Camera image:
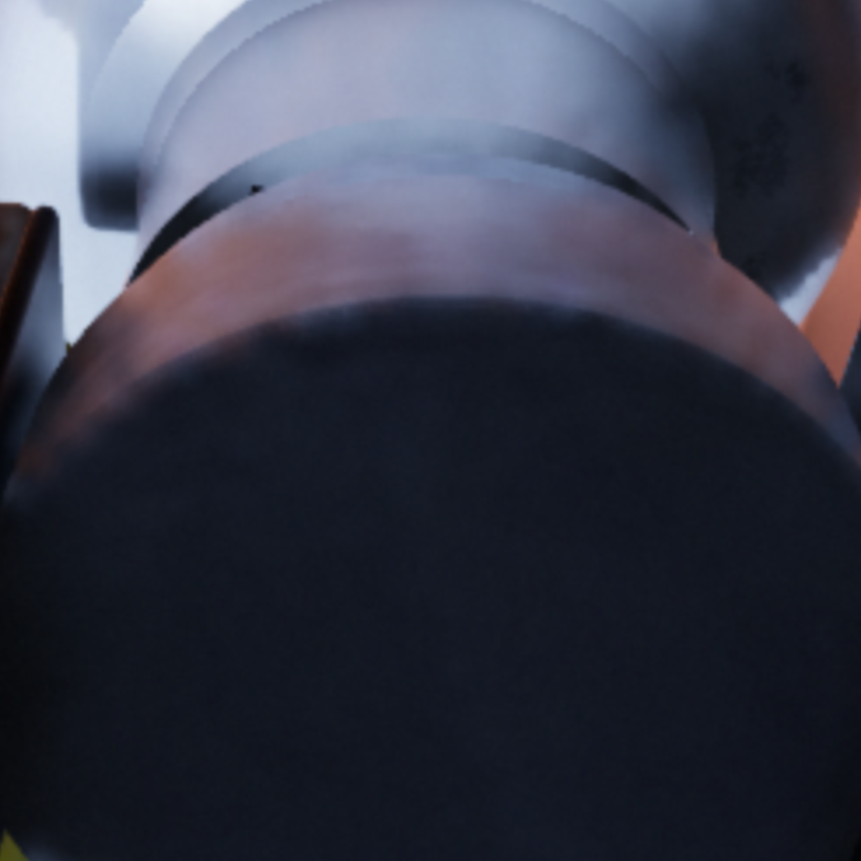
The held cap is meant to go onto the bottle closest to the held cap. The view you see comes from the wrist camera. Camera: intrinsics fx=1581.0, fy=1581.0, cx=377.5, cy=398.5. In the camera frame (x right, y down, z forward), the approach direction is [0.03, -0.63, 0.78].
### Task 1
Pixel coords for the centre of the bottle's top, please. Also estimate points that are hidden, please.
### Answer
(423,395)

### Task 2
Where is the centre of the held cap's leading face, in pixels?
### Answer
(435,497)

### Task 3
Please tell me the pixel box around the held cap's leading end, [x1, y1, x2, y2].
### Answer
[67, 152, 806, 767]

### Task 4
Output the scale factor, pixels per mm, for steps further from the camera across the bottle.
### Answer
15.2

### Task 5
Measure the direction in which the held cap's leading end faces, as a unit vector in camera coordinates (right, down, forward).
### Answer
[0.01, -0.52, 0.85]

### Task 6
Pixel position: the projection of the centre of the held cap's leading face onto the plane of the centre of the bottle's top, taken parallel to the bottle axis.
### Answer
(435,428)

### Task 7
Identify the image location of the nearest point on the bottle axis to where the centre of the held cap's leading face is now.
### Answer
(422,463)

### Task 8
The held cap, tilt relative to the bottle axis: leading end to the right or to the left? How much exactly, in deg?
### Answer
Left, 1°

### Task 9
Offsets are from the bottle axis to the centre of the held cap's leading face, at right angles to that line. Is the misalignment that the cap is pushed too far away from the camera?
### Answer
Yes

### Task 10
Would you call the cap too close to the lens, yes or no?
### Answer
No

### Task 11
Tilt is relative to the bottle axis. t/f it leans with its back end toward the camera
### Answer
true

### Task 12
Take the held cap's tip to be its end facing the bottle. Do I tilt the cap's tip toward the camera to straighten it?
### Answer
Yes.
